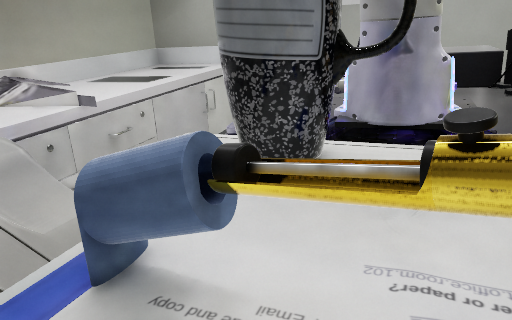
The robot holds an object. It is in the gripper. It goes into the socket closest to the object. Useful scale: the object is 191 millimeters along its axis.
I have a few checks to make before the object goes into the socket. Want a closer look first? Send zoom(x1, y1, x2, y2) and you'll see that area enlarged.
zoom(50, 10, 350, 310)
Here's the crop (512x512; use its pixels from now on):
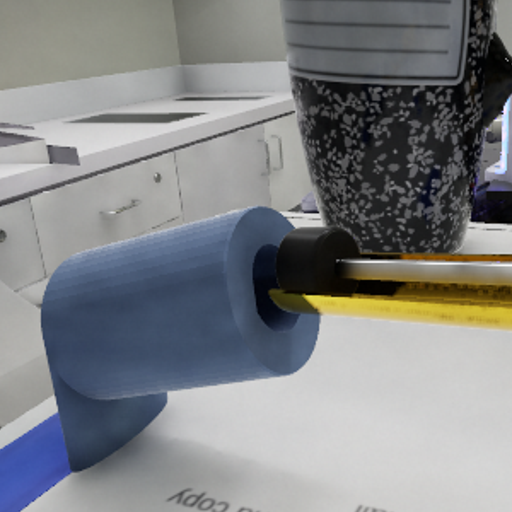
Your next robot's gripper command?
Tilt the object's rear end 10° toward the top of the picture and 13° further from the camera, pivoting on its leading end. Move the object 3 mm toward the bottom of the picture and 2 mm further from the camera. Then guide it straight in.
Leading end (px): (296, 271)
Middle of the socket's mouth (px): (278, 289)
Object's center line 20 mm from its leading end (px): (377, 274)
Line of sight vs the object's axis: 48°
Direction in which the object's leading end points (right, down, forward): [-0.79, -0.01, 0.61]
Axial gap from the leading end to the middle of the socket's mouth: 6 mm
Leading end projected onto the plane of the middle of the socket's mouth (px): (271, 276)
